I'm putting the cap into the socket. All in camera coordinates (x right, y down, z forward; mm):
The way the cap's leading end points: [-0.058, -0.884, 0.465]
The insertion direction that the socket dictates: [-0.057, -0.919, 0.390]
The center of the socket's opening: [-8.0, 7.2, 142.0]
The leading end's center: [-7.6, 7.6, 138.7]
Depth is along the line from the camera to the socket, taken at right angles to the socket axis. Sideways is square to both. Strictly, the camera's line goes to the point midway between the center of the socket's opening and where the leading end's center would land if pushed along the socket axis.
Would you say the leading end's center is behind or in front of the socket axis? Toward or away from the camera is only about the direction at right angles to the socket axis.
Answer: In front

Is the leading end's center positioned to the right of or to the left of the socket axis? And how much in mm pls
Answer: 0.1 mm right

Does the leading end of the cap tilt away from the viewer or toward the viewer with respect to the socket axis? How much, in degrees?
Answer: 5 deg away
